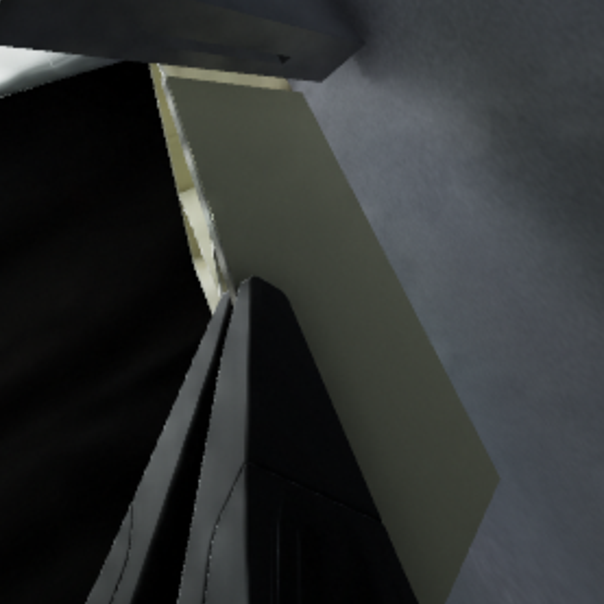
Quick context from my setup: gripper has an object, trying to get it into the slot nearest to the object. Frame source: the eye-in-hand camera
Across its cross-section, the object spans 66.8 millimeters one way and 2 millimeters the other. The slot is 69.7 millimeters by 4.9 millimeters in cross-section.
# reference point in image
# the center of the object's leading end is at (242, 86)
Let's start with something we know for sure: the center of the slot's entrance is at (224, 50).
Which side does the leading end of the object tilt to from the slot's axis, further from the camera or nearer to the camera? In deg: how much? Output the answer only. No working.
Nearer, 1°
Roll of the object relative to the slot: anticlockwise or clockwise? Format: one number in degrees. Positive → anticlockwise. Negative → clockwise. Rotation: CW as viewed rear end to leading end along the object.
-1
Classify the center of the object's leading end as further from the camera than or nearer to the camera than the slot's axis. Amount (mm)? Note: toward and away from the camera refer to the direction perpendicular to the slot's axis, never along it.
Further, 6.4 mm
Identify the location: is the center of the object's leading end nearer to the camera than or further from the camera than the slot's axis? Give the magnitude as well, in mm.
Further, 6.4 mm
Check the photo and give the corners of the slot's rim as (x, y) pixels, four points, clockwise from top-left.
(140, 30), (291, 56), (282, 64), (131, 42)
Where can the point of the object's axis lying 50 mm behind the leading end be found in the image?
(310, 243)
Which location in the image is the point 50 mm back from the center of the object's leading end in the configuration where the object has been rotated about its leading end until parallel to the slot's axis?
(318, 239)
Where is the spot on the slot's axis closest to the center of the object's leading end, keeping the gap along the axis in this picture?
(238, 78)
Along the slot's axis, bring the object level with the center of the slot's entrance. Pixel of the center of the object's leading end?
(228, 58)
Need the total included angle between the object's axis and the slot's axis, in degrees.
3°
